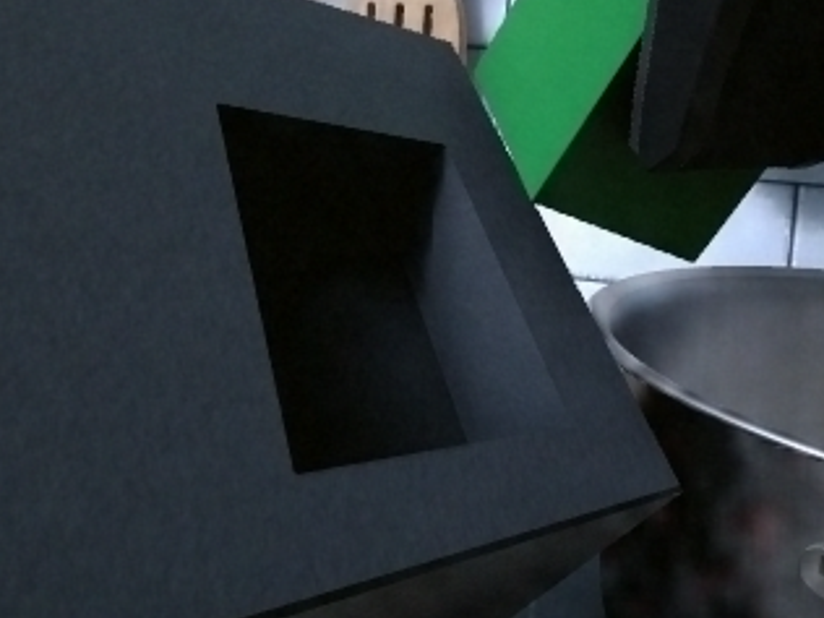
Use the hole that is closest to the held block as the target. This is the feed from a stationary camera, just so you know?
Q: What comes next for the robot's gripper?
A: Swing the held block's back end 7 degrees right and 9 degrees towards the camera, pivoting on its leading end. Turn it 18 degrees counterclockwise, as seen from its back end. Move the held block 9.3 mm left and 32.8 mm towards the camera. Then push it straight in.
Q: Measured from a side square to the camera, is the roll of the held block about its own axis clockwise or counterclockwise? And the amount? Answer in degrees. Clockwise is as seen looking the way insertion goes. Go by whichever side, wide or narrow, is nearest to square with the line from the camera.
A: Counterclockwise, 31 degrees
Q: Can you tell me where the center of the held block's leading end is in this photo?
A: (573, 159)
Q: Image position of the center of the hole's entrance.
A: (391, 262)
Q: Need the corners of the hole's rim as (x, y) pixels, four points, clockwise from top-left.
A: (215, 103), (445, 144), (572, 425), (294, 474)
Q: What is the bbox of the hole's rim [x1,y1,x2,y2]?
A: [215, 103, 572, 474]
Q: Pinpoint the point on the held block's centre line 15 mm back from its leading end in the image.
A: (630, 73)
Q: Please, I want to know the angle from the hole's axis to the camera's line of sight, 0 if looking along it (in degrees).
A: 49 degrees
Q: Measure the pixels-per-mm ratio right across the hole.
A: 9.3
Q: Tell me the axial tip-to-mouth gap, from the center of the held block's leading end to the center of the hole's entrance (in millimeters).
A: 7.3 mm
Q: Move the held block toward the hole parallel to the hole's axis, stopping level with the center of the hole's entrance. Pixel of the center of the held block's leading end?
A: (545, 192)
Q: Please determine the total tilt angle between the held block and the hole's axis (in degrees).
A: 11 degrees
